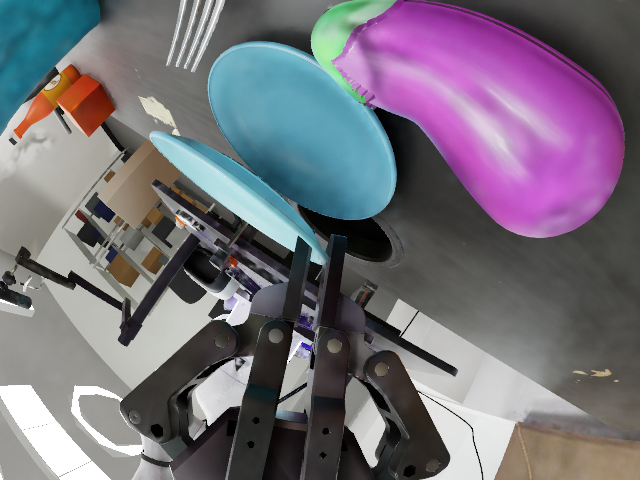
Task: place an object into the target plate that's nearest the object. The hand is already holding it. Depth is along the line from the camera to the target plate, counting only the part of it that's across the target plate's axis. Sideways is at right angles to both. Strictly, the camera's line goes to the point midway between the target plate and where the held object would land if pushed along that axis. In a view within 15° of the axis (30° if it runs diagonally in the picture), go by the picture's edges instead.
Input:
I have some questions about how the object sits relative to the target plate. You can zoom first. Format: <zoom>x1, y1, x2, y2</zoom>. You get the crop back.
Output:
<zoom>170, 0, 480, 310</zoom>
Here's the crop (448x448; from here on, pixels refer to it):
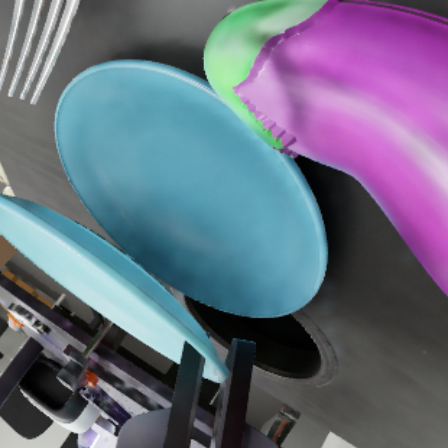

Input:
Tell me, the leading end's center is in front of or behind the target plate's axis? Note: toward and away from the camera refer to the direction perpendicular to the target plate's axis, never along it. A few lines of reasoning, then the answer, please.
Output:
Leading end at (114, 266), target plate at (170, 209)
Gap along the axis ≈ 20.1 mm
Pushed straight in, it lands at (151, 224)
Its miss has a component of 23.5 px away from the viewer
Scale that way ≈ 1.51 px/mm
Offset = 23.5 / 1.51 = 15.6 mm
Answer: Behind

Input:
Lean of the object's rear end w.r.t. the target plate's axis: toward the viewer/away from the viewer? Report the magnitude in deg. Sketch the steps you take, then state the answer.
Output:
Leading end at (114, 266)
10 mm back along its center line: (96, 291)
If it were straight, that would be at (95, 289)
The difference has a component of 1.4 px away from the viewer
At about 0.85 px/mm, that's 1.4 / 0.85 = 1.6 mm
Its rear end leans asin(1.6 / 10) = 9° that way, so its leading end points toward the viewer
Answer: Away, 9°

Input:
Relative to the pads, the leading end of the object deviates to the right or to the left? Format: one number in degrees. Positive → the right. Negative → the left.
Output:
23

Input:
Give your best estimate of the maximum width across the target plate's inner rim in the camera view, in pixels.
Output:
302 px

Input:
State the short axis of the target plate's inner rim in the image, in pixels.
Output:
171 px

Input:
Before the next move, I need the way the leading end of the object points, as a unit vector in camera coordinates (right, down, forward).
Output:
[0.54, -0.82, 0.16]

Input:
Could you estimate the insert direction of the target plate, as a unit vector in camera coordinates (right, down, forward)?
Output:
[0.53, -0.78, 0.33]

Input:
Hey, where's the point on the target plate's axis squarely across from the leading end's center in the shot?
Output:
(129, 254)
